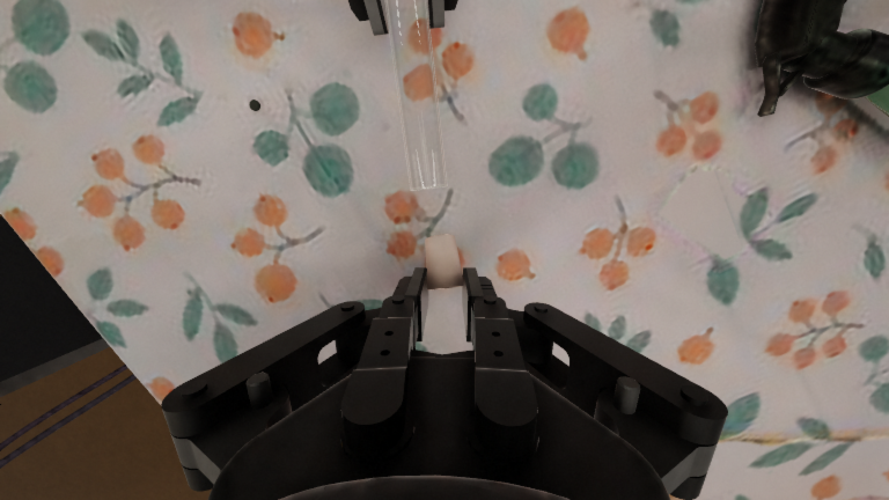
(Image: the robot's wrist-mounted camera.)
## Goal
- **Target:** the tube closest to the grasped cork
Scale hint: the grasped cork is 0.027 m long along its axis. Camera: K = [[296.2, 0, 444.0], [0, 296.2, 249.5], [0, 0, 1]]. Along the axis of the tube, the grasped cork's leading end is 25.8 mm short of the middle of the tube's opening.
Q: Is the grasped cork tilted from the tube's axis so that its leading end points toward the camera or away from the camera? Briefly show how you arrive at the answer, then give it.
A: If it were straight, the grasped cork would be seen about 98° from end-on
It's seen about 79° from end-on
Its rear end leans 98 - 79 = 19° toward the camera, so its leading end points away from the camera
=> away
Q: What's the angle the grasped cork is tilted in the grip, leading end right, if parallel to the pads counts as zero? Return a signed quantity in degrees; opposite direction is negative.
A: -7
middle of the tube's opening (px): [429, 188]
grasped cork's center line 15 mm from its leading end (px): [443, 265]
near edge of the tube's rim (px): [428, 188]
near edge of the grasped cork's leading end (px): [439, 234]
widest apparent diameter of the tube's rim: 33 px
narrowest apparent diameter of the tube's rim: 1 px
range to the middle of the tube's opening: 15.6 cm
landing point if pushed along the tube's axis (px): [434, 188]
